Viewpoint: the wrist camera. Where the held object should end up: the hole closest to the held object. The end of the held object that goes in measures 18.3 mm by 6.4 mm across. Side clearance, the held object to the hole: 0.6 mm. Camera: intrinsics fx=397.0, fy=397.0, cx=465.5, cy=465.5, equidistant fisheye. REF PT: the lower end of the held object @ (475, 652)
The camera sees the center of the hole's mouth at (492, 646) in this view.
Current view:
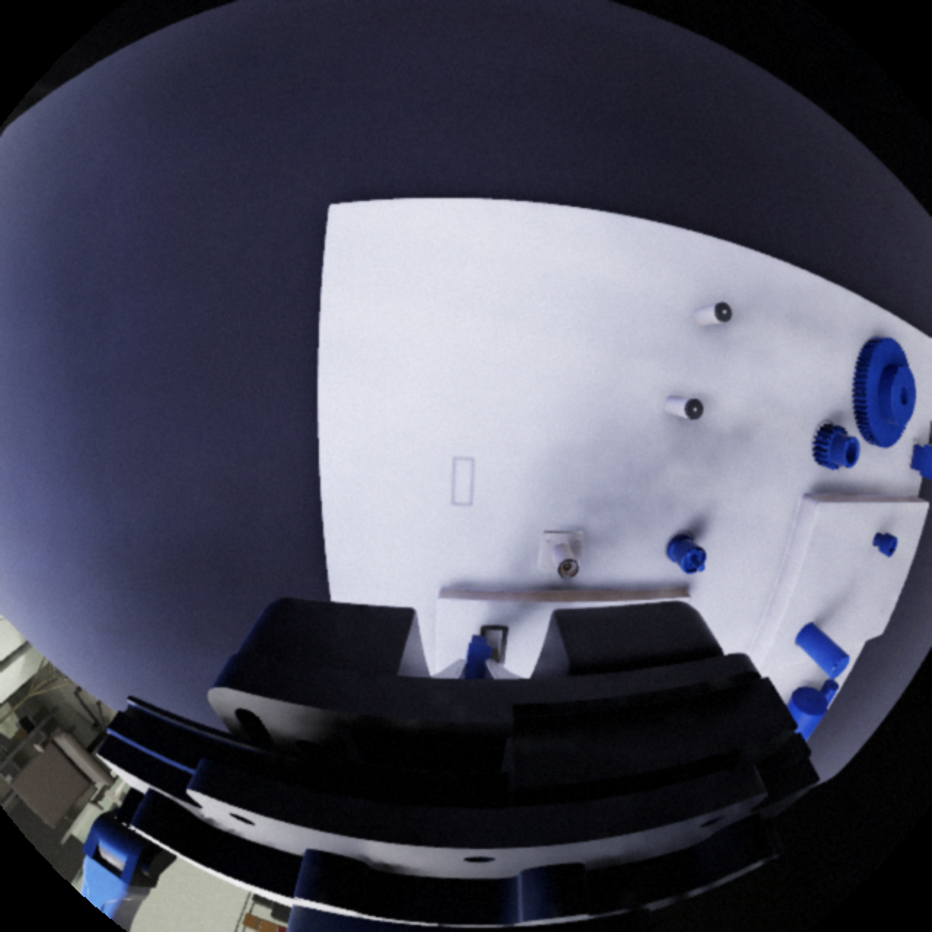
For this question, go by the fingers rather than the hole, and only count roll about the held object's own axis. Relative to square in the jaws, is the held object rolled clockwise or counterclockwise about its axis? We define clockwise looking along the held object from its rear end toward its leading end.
clockwise
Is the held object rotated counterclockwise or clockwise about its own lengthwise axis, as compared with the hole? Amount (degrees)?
8° clockwise
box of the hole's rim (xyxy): [482, 629, 503, 662]
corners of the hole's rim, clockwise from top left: (485, 629), (503, 630), (499, 662), (482, 662)
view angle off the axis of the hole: 40°
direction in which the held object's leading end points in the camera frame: [0.04, -0.10, 0.99]
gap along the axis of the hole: 4.7 mm
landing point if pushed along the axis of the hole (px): (475, 646)
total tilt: 8°
